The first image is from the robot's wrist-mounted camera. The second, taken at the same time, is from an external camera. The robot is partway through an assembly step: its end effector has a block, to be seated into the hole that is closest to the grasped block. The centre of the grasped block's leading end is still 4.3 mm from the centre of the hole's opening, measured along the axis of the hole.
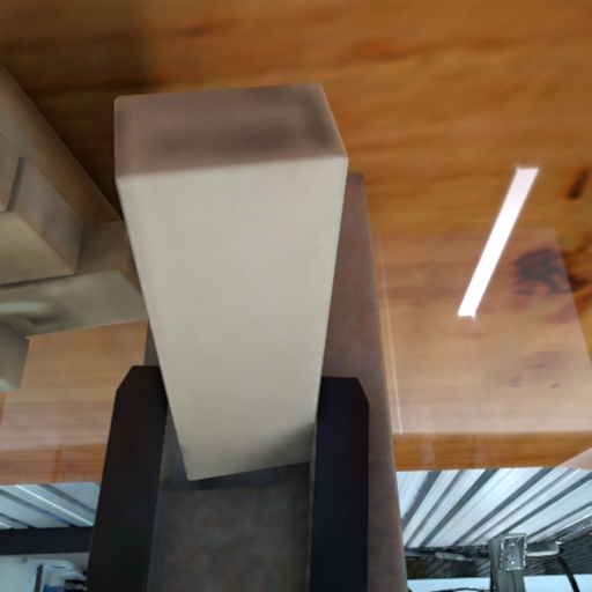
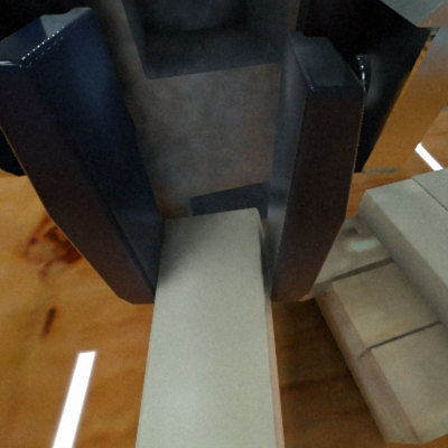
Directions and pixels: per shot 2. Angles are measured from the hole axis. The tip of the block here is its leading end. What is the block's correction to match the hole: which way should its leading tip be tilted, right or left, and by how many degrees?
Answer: Left, 13 degrees
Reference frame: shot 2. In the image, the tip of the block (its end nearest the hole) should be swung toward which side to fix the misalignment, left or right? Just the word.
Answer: left
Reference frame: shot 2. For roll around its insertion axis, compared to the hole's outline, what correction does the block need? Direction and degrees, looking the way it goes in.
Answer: Clockwise 10°
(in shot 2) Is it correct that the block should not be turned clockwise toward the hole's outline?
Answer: No
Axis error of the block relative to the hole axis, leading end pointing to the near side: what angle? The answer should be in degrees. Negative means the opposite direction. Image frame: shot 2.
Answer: 9
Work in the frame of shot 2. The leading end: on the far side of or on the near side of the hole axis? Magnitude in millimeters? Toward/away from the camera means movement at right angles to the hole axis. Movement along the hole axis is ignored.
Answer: 0 mm
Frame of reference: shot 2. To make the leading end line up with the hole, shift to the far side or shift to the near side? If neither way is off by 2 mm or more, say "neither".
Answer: neither
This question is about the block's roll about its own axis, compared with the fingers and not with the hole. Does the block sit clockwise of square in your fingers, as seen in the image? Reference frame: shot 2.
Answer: No
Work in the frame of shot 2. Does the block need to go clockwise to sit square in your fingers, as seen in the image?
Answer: Yes
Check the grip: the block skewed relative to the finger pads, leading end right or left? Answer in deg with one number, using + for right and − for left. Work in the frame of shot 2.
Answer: -1
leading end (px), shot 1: [245, 437]
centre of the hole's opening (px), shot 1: [223, 449]
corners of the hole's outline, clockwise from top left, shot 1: [168, 417], [283, 407], [284, 484], [162, 492]
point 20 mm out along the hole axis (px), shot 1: [193, 420]
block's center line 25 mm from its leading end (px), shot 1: [241, 371]
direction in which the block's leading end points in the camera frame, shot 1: [-0.04, 0.63, 0.78]
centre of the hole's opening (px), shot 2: [233, 208]
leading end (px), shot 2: [217, 226]
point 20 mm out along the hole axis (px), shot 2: [253, 268]
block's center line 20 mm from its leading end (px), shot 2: [217, 301]
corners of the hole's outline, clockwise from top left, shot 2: [183, 198], [276, 178], [274, 216], [195, 235]
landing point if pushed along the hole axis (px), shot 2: [215, 214]
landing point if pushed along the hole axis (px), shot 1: [250, 443]
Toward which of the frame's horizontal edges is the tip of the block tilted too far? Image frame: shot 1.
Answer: Toward the bottom edge
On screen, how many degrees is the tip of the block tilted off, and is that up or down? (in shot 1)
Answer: 10°, down
